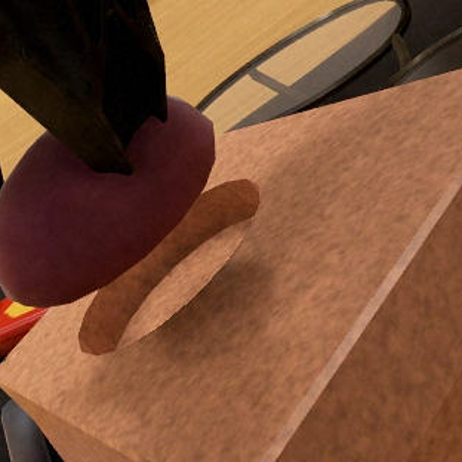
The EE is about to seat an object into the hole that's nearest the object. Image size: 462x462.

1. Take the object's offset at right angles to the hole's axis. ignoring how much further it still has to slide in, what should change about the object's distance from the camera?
make it farther
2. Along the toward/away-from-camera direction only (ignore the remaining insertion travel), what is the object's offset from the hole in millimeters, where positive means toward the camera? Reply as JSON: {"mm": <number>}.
{"mm": 27}
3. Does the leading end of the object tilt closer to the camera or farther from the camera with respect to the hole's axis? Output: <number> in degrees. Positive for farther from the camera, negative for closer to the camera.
8
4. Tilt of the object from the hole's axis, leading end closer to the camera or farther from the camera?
farther
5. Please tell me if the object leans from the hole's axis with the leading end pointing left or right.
left
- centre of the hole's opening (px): x=166, y=261
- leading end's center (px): x=116, y=213
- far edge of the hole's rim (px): x=143, y=237
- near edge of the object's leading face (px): x=153, y=254
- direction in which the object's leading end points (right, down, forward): [0.60, 0.74, 0.30]
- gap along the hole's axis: 20 mm
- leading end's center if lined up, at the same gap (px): x=96, y=185
